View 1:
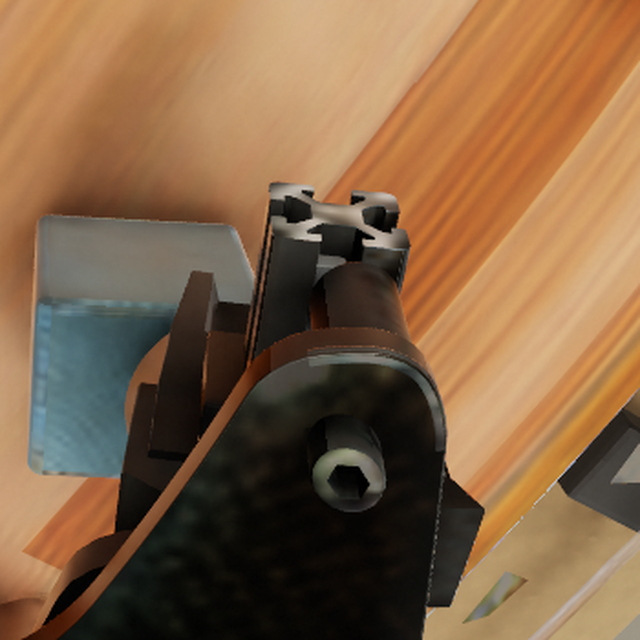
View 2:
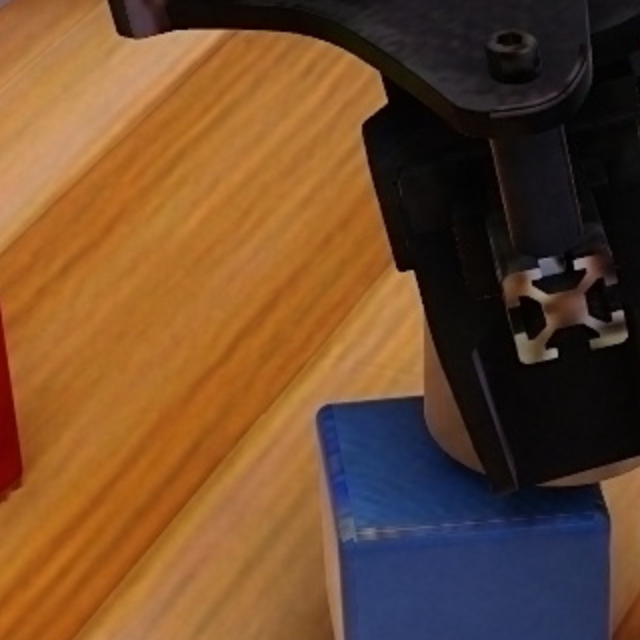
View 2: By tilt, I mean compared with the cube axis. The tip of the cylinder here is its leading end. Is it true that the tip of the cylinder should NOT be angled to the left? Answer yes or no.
yes
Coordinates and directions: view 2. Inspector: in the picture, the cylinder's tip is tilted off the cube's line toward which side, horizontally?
Left
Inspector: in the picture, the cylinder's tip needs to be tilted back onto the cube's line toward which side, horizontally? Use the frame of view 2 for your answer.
Right
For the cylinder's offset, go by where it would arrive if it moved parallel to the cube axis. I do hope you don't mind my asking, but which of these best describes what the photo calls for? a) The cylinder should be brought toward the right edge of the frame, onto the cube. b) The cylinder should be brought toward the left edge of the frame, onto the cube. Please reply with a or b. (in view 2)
b
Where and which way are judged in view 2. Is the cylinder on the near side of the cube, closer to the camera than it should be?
No
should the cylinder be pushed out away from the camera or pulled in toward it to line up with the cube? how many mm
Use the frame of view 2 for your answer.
pulled in toward the camera, 3.9 mm
